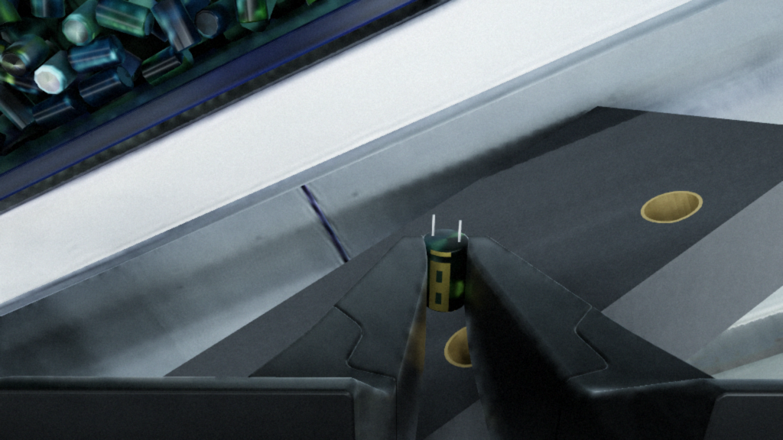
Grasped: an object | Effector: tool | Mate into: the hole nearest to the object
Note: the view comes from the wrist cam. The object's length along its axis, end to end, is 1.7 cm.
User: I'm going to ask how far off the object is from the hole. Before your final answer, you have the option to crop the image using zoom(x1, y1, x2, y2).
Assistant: zoom(270, 150, 560, 440)
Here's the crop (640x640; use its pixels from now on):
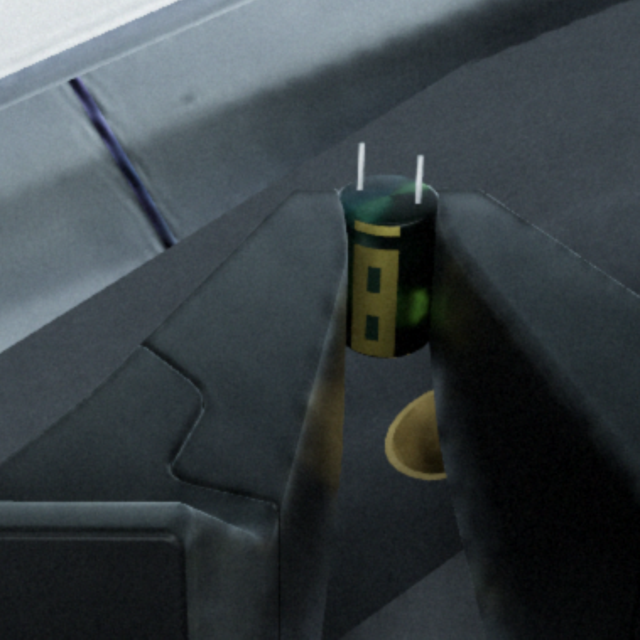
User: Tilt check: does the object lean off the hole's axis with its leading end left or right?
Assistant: Left
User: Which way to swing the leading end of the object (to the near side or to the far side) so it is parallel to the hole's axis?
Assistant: Near side
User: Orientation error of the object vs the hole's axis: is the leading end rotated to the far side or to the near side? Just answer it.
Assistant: Far side
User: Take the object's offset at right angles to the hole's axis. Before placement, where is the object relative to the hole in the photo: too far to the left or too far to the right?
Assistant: It's too far to the left.
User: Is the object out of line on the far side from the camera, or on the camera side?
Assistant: On the camera side, 5.3 mm.
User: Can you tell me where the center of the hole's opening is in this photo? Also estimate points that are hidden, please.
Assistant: (449, 428)
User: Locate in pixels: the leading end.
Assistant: (382, 333)
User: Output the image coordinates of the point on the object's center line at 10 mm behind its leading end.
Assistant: (387, 231)
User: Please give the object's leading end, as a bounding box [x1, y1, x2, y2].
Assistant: [333, 306, 432, 362]
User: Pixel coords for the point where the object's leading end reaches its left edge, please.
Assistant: (334, 338)
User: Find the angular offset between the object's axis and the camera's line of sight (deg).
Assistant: 56
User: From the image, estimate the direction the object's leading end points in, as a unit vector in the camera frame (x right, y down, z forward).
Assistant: [0.00, 0.89, 0.45]
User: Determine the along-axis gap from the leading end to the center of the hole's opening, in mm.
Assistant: 15.7
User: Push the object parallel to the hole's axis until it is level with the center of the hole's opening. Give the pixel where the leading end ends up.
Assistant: (448, 468)
